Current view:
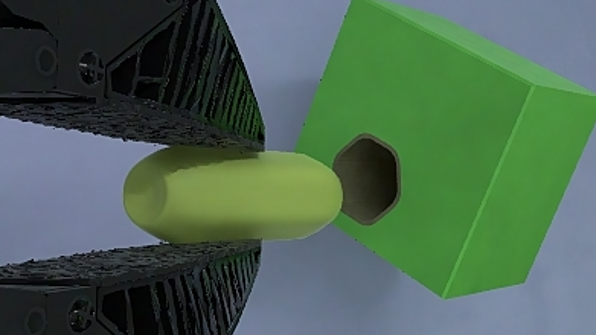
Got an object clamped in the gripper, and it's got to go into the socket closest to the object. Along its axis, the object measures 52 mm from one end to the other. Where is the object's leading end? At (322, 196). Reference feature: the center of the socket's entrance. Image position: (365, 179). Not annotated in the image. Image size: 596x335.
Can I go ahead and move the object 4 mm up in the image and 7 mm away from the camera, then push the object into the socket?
Not yet. Tilt the object's back end 3 degrees away from the camera, pivoting on its leading end. Then make that move, and guide it straight in.
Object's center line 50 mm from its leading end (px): (154, 193)
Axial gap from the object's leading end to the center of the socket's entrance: 25 mm
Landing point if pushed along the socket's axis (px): (386, 195)
